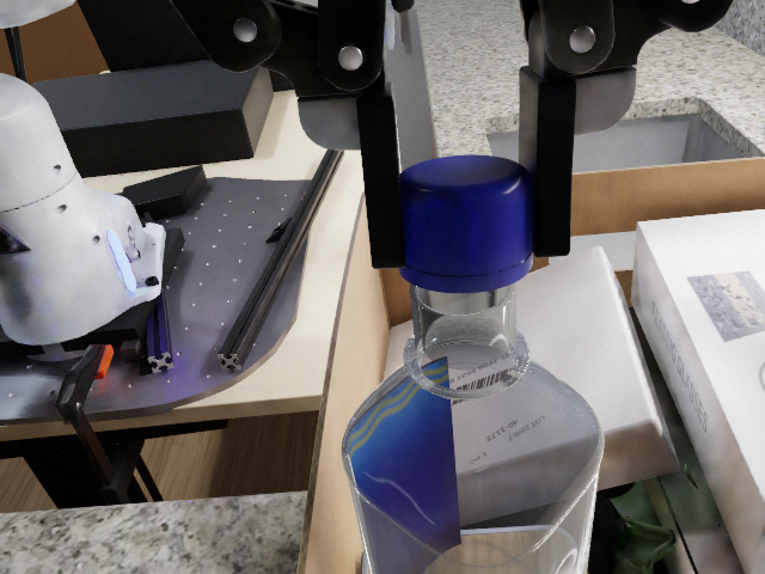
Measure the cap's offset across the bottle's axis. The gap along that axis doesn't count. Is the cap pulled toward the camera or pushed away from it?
pulled
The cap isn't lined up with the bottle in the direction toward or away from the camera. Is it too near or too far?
Too near
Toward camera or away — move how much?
1.5 mm away from the camera.
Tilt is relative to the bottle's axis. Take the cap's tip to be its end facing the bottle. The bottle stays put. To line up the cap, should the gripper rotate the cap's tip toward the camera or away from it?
Rotate the tip 9° away from the camera.
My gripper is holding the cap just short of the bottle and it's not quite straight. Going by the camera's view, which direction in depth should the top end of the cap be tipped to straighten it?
Toward the camera
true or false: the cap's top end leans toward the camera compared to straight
false
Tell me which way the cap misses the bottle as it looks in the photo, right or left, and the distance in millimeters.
Right, 0.8 millimeters
